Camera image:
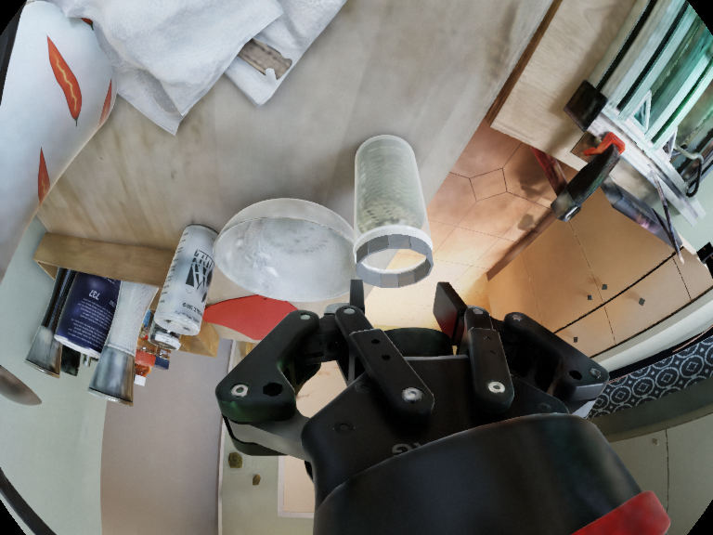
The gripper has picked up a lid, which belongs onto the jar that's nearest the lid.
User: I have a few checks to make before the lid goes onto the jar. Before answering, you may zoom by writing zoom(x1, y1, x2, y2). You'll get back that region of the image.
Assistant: zoom(290, 190, 510, 410)
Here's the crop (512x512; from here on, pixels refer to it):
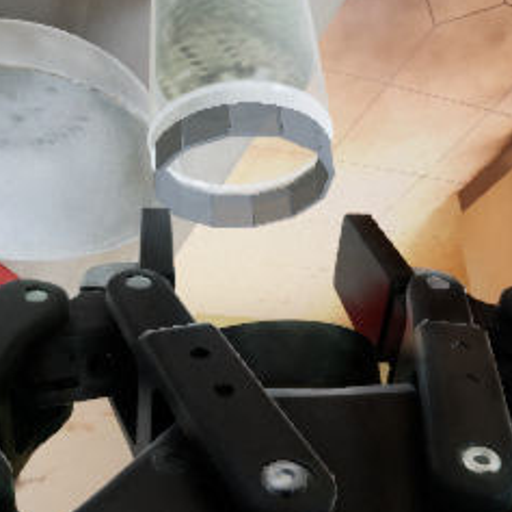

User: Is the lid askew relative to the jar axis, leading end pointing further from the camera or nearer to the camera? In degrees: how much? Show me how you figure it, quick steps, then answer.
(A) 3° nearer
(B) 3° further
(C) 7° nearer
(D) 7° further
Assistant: If it were straight, the lid would be seen about 74° from end-on
It's seen about 67° from end-on
Its back end leans 74 - 67 = 7° nearer to the camera, so its leading end points further from the camera
Answer: D

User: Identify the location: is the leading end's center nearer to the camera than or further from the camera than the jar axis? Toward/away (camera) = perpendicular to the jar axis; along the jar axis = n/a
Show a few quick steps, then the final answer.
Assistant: Leading end at (266, 370), jar at (243, 185)
Gap along the axis ≈ 43.9 mm
Pushed straight on, it lands at (254, 201)
Its miss has a component of 16.7 px further from the camera
Scale that way ≈ 2.06 px/mm
Offset = 16.7 / 2.06 = 8.1 mm
Answer: Further

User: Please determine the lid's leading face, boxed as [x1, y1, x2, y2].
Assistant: [154, 318, 376, 409]

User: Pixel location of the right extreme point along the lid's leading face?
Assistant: (376, 359)

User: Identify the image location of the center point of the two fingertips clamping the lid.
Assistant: (252, 243)

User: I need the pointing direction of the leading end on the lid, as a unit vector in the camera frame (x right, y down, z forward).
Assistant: [0.01, -0.77, 0.63]

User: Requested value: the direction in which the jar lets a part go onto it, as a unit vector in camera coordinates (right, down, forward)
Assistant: [0.00, -0.85, 0.53]

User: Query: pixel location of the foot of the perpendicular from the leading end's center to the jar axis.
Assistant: (254, 361)

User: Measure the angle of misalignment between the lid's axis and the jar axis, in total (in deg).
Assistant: 7°
